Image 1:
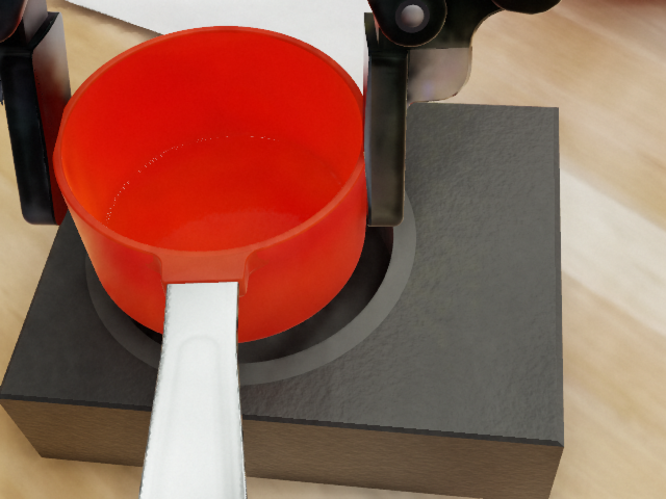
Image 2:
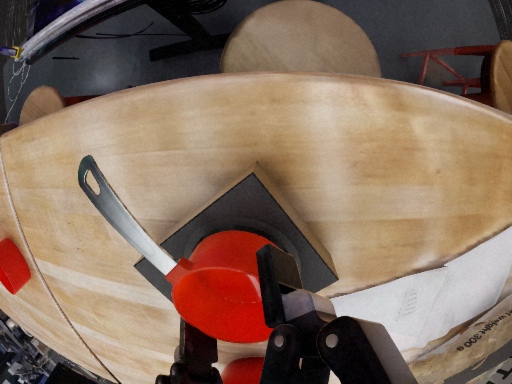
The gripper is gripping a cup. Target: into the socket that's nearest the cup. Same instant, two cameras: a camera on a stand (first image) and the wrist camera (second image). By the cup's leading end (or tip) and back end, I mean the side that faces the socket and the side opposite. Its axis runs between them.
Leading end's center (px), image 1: (230, 232)
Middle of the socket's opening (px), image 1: (250, 237)
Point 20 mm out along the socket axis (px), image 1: (236, 181)
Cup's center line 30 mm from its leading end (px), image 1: (214, 140)
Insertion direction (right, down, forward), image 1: [0.07, 0.59, 0.81]
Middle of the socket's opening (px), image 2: (240, 270)
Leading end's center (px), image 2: (240, 270)
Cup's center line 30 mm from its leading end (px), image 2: (231, 308)
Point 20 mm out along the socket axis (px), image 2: (235, 292)
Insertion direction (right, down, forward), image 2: [0.08, -0.33, 0.94]
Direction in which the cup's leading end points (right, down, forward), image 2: [0.11, -0.37, 0.92]
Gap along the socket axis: 5.3 mm
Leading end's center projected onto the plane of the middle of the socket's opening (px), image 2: (241, 265)
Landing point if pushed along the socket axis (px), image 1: (233, 246)

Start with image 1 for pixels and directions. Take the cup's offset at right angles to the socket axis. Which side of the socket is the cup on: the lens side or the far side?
the lens side

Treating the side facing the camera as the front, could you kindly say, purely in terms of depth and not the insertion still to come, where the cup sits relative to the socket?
In front of it

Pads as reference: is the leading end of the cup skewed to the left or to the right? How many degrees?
Right, 2 deg

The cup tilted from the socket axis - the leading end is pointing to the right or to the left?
Left

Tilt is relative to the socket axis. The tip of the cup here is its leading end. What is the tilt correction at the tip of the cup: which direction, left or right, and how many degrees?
Right, 3°

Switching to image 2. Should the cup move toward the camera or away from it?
away

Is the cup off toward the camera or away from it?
toward
